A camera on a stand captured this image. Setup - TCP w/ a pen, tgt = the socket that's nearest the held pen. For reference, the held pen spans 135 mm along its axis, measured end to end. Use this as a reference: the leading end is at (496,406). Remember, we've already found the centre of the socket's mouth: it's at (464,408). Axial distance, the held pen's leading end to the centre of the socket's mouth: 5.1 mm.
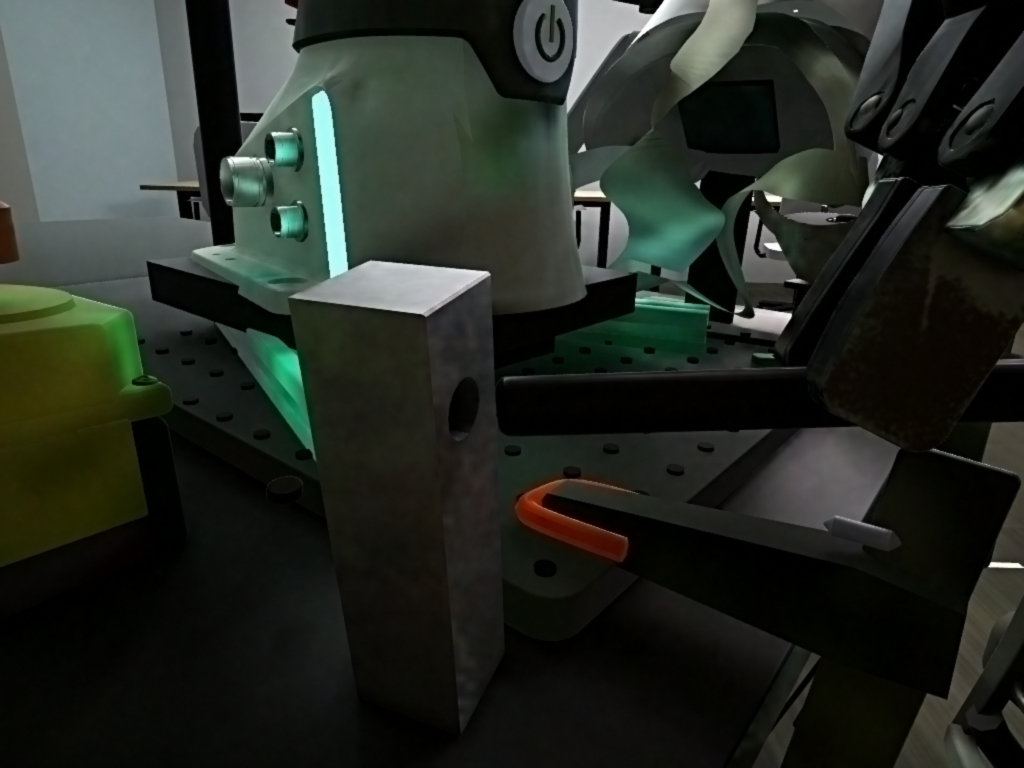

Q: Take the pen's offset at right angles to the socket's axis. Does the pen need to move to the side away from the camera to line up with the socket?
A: No
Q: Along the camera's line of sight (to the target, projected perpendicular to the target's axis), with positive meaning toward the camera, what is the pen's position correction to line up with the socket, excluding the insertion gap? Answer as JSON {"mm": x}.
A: {"mm": 2.2}
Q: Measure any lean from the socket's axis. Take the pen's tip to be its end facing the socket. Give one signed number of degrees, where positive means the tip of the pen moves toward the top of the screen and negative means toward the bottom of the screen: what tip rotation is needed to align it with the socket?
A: 12
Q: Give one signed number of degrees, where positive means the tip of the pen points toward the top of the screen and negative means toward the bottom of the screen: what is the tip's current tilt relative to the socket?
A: -12
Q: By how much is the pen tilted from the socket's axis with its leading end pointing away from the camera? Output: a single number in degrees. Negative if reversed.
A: -17
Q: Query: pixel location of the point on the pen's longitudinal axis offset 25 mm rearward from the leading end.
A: (639,401)
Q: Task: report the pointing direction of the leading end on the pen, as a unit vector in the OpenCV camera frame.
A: [-1.00, 0.04, 0.05]
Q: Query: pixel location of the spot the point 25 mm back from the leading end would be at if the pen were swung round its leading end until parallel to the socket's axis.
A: (636,431)
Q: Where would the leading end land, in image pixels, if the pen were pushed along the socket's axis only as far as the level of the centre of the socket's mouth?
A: (470,402)
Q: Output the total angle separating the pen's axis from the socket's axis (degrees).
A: 21
